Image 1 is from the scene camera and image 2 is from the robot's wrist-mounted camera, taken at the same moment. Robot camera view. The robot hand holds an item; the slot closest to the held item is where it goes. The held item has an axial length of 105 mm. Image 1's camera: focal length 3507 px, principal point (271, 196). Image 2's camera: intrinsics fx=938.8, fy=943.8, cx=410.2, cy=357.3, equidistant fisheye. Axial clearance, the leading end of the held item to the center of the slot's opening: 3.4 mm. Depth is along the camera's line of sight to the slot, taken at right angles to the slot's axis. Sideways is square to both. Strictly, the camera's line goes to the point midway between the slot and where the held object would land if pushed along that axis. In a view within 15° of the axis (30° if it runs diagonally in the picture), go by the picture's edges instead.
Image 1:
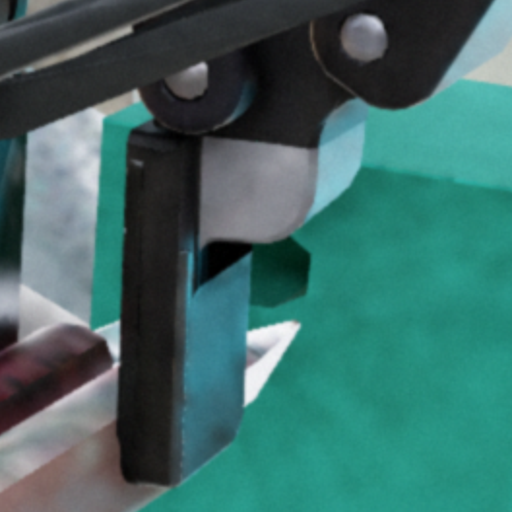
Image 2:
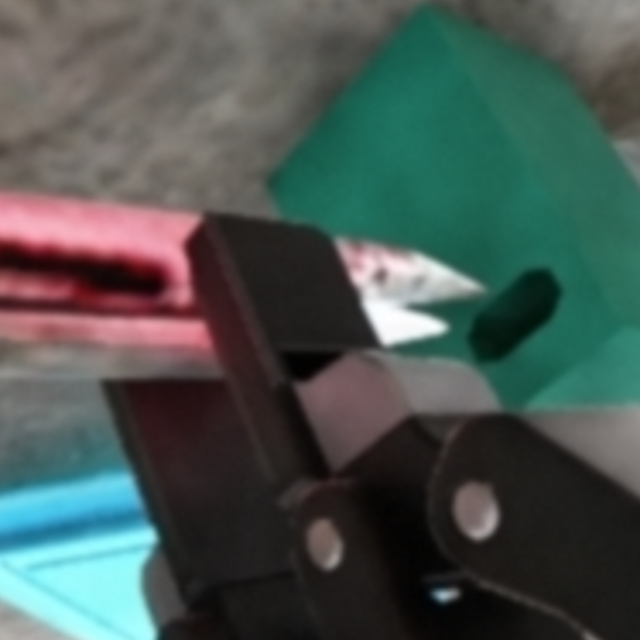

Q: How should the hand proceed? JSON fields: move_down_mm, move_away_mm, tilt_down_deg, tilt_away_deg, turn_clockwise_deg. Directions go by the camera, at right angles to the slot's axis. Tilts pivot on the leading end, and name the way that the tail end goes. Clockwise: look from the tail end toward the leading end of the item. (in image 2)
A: {"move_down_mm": 0.3, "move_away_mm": -7.9, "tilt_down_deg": -1, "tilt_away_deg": 0, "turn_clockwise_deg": 0}
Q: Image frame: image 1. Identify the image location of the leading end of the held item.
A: (255, 316)
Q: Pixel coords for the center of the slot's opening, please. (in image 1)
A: (225, 259)
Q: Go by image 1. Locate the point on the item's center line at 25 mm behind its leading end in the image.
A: (174, 367)
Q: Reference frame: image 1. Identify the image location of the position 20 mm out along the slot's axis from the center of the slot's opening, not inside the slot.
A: (159, 298)
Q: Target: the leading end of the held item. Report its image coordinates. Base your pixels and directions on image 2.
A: (466, 310)
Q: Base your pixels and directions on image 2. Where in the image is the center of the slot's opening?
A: (512, 316)
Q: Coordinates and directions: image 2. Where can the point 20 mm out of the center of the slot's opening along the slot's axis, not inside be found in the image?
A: (442, 309)
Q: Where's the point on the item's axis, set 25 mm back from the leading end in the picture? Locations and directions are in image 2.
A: (371, 301)
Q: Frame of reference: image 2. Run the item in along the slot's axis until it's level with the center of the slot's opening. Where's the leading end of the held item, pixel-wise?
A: (477, 311)
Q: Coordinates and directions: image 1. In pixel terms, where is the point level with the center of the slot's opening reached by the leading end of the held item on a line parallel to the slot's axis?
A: (266, 309)
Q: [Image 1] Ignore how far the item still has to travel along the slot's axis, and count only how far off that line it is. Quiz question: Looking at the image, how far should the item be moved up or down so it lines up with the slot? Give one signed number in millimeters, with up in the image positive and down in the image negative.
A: +8 mm
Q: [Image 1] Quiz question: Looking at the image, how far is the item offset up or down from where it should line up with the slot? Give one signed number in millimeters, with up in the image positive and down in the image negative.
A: -8 mm
